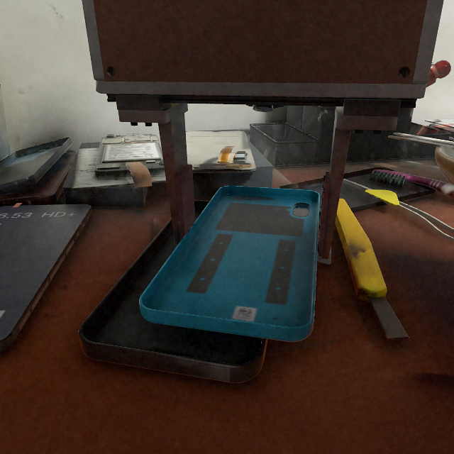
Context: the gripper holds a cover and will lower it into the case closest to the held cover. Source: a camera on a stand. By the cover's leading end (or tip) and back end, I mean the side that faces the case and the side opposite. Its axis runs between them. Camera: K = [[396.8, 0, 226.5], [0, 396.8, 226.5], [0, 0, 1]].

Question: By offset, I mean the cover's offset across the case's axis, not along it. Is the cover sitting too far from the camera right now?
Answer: Yes

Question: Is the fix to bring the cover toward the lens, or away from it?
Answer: Toward the lens, 6.9 mm.

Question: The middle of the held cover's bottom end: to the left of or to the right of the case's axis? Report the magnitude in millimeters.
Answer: Right, 24.3 mm

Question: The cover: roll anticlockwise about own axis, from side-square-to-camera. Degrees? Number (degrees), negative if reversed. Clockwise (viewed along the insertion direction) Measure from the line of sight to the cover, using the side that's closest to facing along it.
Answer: -9
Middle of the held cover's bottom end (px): (251, 245)
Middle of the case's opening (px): (210, 254)
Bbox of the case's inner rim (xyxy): [72, 199, 288, 367]
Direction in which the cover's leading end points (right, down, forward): [0.02, 0.91, 0.42]
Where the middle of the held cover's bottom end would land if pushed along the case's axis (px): (251, 249)
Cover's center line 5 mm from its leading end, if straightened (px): (251, 238)
